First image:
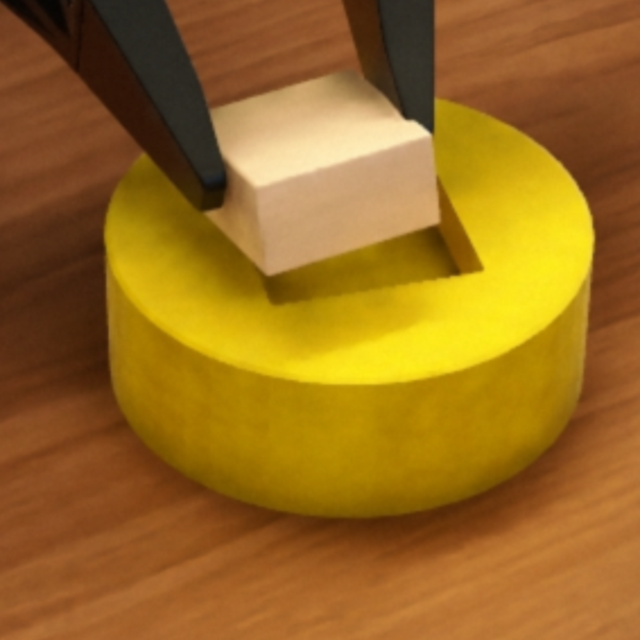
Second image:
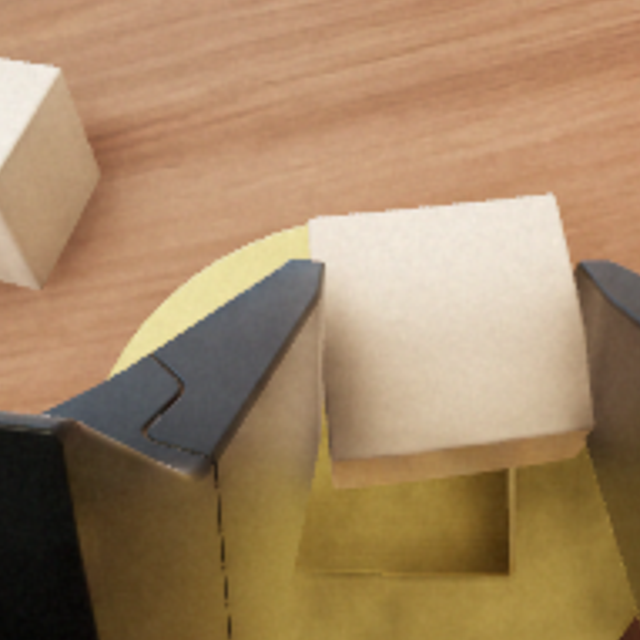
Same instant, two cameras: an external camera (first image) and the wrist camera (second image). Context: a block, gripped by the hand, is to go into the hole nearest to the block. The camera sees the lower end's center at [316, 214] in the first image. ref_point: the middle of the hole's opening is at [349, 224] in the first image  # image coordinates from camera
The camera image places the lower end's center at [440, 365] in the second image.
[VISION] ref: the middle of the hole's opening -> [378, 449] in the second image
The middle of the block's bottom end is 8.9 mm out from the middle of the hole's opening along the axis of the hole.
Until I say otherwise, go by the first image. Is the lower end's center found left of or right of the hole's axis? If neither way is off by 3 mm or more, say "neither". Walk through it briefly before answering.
Lower end at [316, 214], hole at [349, 224]
Gap along the axis ≈ 8.9 mm
Pushed straight in, it lands at [316, 260]
Its miss has a component of 33.0 px left
Scale that way ≈ 6.45 px/mm
Offset = 33.0 / 6.45 = 5.1 mm
Answer: Left

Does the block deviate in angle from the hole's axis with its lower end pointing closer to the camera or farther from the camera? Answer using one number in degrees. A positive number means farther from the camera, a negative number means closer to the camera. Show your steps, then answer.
If it were straight, the block would be seen about 53° from end-on
It's seen about 62° from end-on
Its back end leans 62 - 53 = 9° farther from the camera, so its lower end points closer to the camera
Answer: -9

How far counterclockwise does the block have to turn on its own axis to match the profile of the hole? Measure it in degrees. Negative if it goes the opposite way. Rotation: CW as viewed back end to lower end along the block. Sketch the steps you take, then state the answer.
Across its lower end, its midline runs from [229, 241] to [401, 188]
Matched to the hole, that would run from [224, 234] to [407, 194]
So it's rolled about 9° counterclockwise
Answer: -9

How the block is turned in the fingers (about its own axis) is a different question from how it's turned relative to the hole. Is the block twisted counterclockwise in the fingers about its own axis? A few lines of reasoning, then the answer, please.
Across its lower end, its midline runs from [229, 241] to [401, 188]
Square in the fingers, that would run from [225, 236] to [406, 193]
So it's rolled about 7° counterclockwise
Answer: Yes

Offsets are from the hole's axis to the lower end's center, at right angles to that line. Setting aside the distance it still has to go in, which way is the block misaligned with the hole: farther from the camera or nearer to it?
Nearer

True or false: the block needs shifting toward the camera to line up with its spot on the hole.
False

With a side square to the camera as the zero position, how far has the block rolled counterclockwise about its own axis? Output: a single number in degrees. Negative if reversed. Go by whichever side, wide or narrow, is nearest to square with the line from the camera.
21

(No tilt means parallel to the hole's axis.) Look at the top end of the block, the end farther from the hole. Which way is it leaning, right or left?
Left
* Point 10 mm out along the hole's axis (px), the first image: [350, 172]
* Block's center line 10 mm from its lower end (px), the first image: [309, 156]
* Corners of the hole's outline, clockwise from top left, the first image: [217, 179], [422, 147], [485, 271], [271, 306]
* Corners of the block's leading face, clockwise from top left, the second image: [311, 271], [534, 248], [576, 459], [333, 491]
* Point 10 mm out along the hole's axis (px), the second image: [375, 414]
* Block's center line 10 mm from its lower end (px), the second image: [447, 337]
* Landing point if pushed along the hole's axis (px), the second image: [439, 397]
